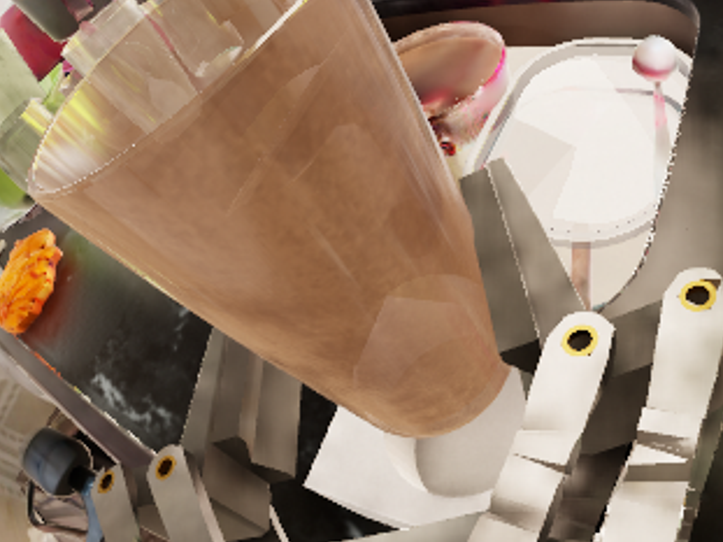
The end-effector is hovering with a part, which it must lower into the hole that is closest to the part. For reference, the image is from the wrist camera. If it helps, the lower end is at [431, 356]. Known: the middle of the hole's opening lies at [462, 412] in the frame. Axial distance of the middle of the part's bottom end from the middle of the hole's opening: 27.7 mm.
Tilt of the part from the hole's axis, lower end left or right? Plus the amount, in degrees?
1° right

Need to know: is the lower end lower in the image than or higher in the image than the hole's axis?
higher

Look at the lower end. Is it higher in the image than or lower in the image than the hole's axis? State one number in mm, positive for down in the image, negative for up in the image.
-6.2

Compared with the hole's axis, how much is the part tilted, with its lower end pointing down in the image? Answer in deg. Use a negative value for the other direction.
0
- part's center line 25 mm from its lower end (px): [394, 313]
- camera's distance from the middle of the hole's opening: 18.7 cm
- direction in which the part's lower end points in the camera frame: [0.46, 0.53, 0.72]
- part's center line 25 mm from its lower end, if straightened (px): [395, 312]
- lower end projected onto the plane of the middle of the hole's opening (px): [462, 394]
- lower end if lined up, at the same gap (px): [431, 375]
